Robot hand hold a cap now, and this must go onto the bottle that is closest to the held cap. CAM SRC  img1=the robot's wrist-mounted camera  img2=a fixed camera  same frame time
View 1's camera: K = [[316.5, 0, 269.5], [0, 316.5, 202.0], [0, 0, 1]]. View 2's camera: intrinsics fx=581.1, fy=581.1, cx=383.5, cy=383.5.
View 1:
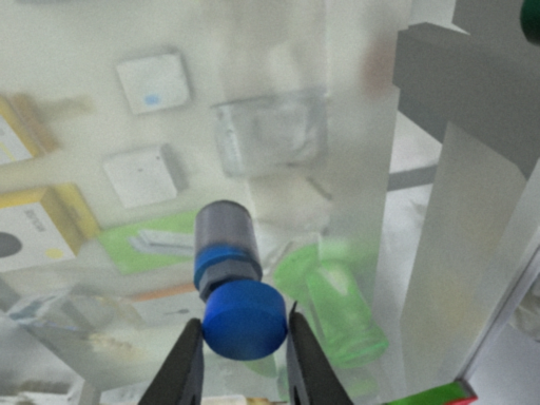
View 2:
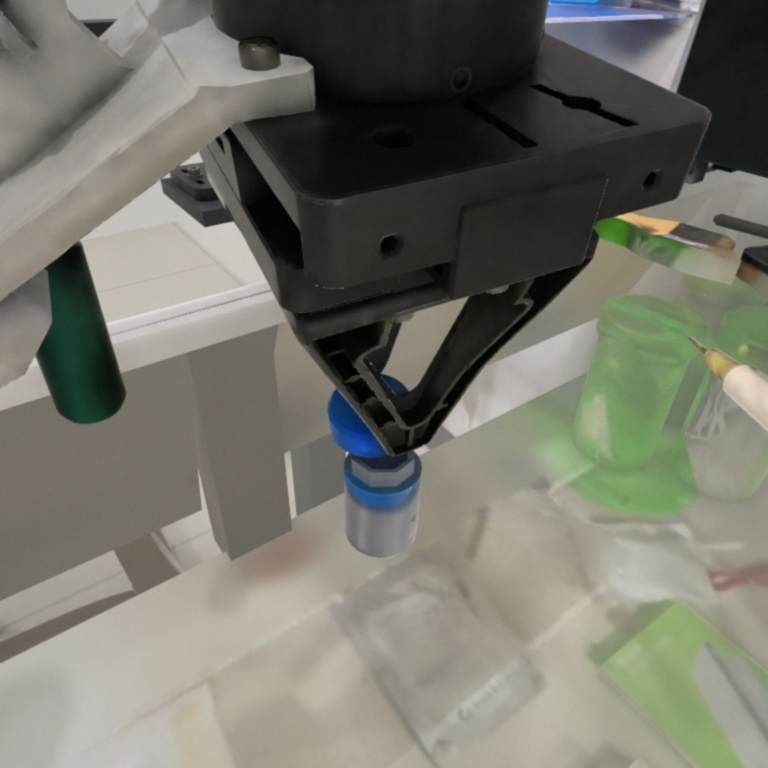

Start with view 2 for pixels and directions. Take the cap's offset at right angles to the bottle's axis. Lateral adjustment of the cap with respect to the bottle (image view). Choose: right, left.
Right

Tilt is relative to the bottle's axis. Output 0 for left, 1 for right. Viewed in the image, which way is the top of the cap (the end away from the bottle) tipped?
0

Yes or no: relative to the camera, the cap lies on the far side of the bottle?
Yes

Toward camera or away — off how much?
3.2 mm away from the camera.

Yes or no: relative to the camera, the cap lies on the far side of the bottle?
Yes

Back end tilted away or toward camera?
toward

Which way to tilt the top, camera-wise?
Away from the camera.
